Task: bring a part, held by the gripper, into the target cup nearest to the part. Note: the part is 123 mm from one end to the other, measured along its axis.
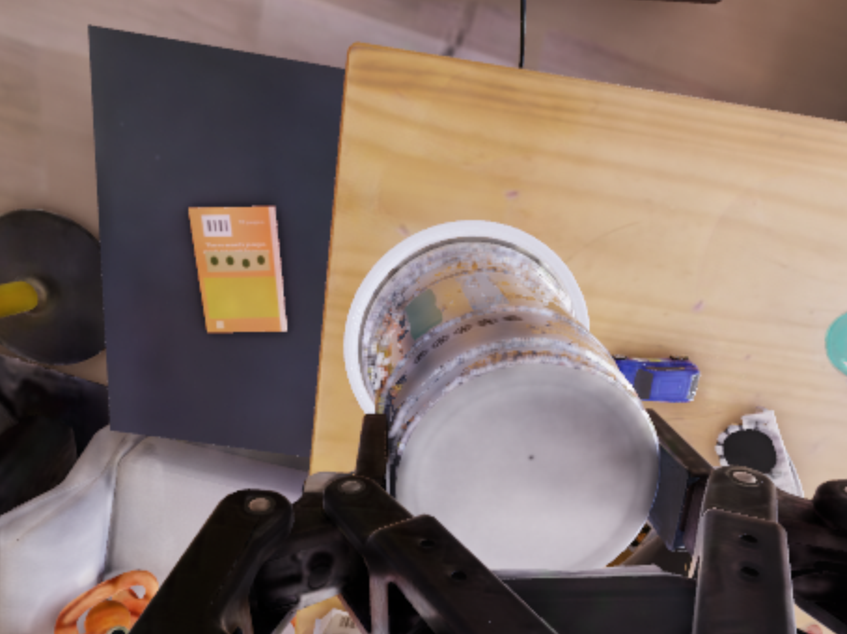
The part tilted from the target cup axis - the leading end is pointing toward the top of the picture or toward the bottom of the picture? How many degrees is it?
1.4° up

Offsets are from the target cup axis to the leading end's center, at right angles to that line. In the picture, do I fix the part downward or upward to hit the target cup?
Fix it downward in the picture.

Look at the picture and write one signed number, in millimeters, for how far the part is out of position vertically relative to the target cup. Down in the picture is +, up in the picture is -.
-5.4 mm
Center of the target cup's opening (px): [466, 351]
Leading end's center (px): [467, 351]
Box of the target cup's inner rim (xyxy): [350, 227, 583, 457]
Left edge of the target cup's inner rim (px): [349, 351]
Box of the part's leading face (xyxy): [358, 235, 576, 449]
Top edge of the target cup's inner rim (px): [472, 227]
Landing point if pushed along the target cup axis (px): [462, 340]
